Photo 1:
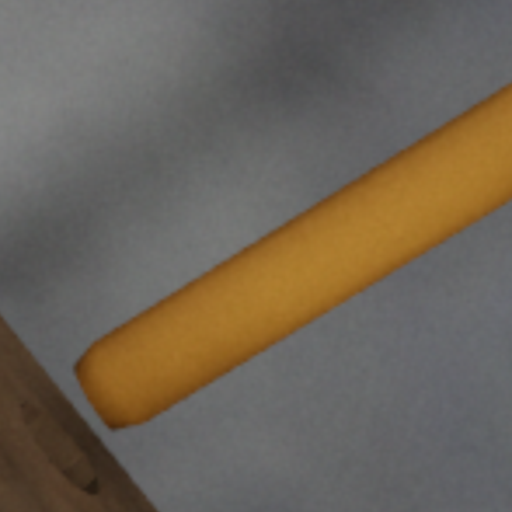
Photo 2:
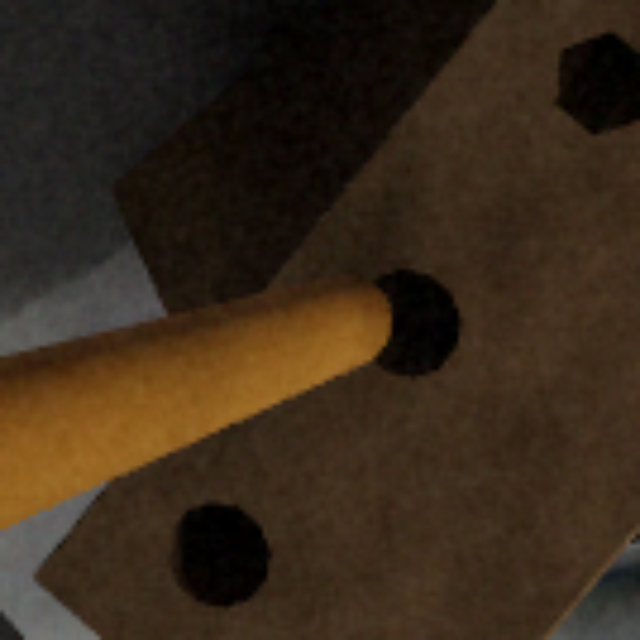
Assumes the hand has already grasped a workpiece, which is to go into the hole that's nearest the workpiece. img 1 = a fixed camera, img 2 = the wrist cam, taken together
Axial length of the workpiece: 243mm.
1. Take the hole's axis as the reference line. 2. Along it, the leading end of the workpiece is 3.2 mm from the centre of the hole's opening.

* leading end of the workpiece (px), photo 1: (94, 397)
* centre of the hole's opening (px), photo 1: (60, 448)
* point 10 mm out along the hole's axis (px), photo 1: (170, 354)
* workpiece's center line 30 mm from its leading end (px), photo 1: (471, 166)
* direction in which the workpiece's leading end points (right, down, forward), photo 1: [-0.84, 0.53, 0.12]
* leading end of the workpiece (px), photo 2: (352, 318)
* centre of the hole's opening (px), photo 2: (407, 323)
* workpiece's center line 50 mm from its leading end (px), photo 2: (183, 377)
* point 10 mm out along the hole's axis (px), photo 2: (380, 358)
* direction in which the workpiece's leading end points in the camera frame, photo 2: [0.16, 0.11, 0.98]
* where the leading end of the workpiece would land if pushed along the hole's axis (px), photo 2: (361, 308)
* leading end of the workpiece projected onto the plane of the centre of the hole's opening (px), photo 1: (59, 427)
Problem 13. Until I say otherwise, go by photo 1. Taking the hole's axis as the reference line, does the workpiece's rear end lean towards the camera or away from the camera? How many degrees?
away, 5 degrees
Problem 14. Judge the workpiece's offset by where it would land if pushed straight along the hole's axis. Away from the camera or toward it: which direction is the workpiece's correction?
Toward the camera.
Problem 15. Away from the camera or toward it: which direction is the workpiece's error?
Away from the camera.
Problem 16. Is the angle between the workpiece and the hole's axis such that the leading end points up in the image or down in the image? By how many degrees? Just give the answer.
up, 9 degrees
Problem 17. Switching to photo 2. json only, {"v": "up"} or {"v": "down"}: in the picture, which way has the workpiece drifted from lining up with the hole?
{"v": "up"}
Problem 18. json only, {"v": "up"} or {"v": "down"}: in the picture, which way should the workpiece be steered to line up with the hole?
{"v": "down"}
